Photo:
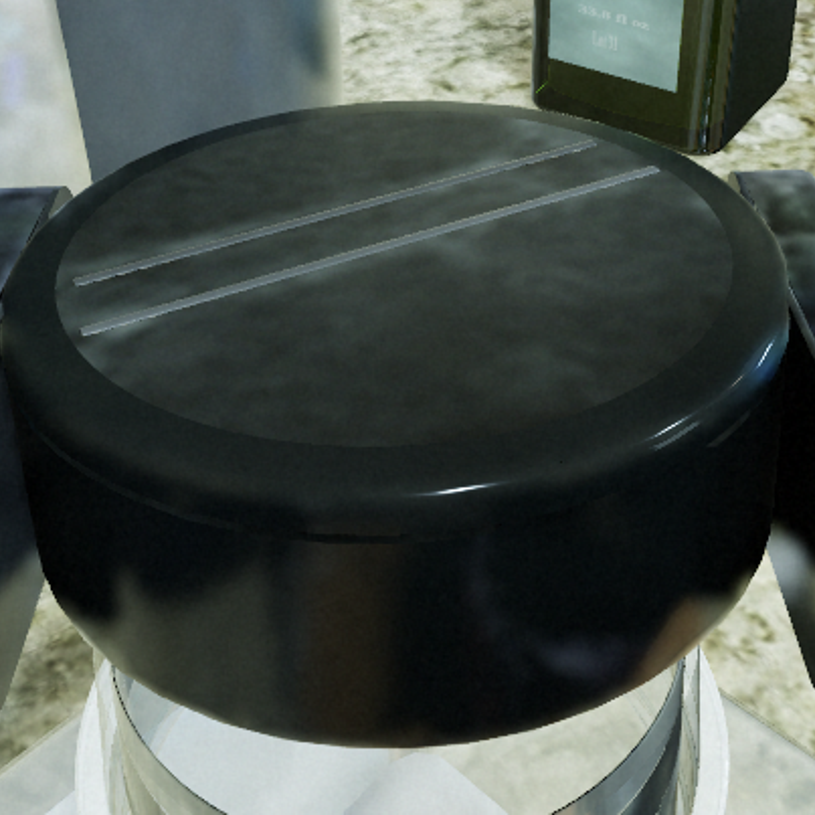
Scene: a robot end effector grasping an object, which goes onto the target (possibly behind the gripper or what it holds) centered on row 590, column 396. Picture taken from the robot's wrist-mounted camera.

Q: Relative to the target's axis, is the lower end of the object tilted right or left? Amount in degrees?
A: 0°

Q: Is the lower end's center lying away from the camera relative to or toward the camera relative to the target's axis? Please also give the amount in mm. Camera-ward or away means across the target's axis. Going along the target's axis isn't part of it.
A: away, 0.1 mm

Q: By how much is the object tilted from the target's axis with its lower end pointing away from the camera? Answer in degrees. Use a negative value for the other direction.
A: -6

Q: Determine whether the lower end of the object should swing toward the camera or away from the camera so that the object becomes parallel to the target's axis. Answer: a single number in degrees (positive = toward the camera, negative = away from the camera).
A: -6

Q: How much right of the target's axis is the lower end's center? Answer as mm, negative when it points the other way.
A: +1.0

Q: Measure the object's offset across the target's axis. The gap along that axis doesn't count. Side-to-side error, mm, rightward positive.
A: 1.0 mm
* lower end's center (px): (404, 468)
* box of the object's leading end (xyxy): [37, 286, 772, 756]
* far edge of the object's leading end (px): (395, 286)
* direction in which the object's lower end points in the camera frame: [0.03, 0.90, 0.44]
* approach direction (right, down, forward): [0.02, 0.85, 0.53]
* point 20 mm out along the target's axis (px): (388, 401)
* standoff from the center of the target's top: 13.1 mm
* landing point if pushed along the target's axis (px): (408, 588)
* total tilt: 6°
